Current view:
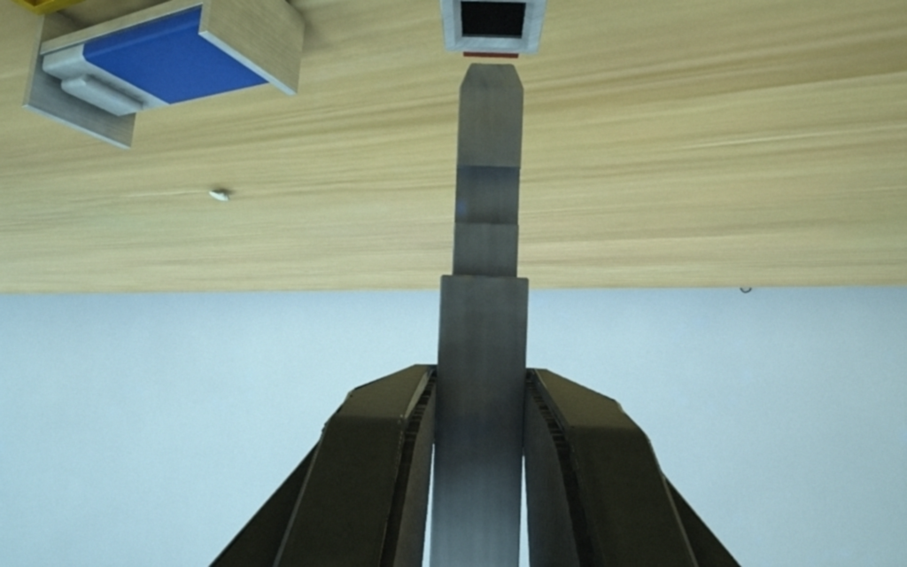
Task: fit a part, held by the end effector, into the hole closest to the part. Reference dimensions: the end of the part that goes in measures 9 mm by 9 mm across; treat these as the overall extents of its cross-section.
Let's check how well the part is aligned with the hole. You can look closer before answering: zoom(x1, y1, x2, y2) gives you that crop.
zoom(290, 0, 650, 360)
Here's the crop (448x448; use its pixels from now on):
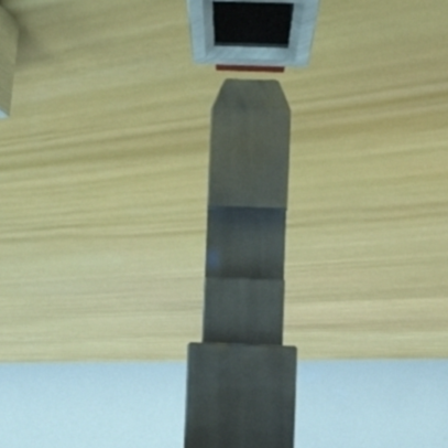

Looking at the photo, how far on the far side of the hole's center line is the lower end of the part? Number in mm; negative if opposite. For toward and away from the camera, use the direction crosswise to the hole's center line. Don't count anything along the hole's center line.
0.0

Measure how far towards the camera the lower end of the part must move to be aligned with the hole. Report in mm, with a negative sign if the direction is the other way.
0.0

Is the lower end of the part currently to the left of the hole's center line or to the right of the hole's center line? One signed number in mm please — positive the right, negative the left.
0.2

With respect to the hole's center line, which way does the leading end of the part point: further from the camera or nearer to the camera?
Nearer

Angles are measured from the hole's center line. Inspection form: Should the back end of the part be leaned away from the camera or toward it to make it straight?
The back end should be leaned 8° toward the camera.

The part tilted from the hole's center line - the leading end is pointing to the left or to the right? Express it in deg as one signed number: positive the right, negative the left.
-1

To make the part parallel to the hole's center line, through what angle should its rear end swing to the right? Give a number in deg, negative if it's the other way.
-1

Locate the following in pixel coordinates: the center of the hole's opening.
(251, 31)

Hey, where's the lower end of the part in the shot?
(250, 88)

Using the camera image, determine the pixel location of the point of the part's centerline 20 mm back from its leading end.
(244, 257)

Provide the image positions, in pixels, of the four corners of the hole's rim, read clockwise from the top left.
(207, 3), (298, 6), (291, 57), (210, 54)

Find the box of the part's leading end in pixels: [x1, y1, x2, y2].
[219, 75, 284, 100]

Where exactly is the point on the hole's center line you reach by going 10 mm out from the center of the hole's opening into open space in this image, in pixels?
(247, 109)

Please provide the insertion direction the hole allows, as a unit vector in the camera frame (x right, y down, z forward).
[0.06, -0.98, 0.17]

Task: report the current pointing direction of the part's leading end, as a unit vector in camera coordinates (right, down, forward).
[0.04, -1.00, 0.03]

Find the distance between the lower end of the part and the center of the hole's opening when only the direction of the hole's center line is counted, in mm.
7.3

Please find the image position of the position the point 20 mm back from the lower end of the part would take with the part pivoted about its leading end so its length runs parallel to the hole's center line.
(242, 252)

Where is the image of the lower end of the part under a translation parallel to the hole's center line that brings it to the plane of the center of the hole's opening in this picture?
(253, 32)
